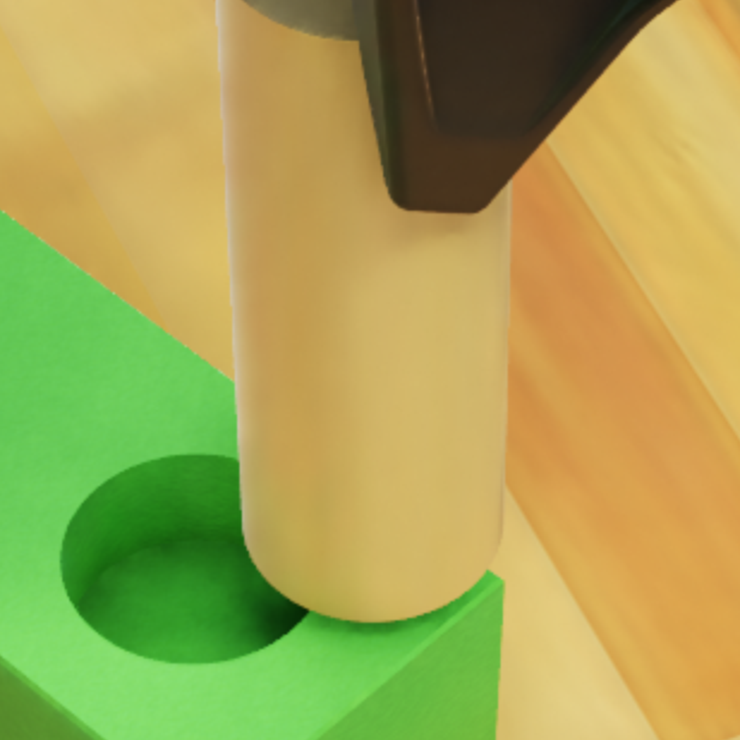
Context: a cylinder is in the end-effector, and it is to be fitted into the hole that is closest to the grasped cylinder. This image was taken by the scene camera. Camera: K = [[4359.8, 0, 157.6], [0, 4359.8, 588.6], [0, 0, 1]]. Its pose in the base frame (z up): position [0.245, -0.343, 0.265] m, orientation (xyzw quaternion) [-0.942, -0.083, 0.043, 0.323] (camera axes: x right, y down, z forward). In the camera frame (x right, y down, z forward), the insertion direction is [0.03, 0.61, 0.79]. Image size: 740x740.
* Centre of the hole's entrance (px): (194, 557)
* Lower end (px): (373, 518)
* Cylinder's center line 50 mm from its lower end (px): (368, 216)
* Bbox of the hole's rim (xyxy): [60, 453, 328, 664]
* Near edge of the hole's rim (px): (193, 664)
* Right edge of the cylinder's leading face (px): (504, 516)
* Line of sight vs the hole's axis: 38°
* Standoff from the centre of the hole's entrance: 2.5 mm
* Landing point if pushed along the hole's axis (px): (372, 532)
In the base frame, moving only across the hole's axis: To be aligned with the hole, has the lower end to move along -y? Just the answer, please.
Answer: Yes
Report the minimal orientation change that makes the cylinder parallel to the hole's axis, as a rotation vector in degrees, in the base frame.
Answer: [0, 1, 0]
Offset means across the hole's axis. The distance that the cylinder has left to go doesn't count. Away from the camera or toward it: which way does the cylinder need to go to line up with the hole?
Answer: toward
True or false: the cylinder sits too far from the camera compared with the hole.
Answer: True
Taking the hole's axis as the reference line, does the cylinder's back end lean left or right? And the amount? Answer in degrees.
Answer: Left, 1°
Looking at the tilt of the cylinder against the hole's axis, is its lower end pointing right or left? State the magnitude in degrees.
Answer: Right, 1°
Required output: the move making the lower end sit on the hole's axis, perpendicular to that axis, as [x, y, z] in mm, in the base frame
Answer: [-19.4, -6.8, 0.0]
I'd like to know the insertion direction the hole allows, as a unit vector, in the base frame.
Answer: [0.00, 0.00, -1.00]
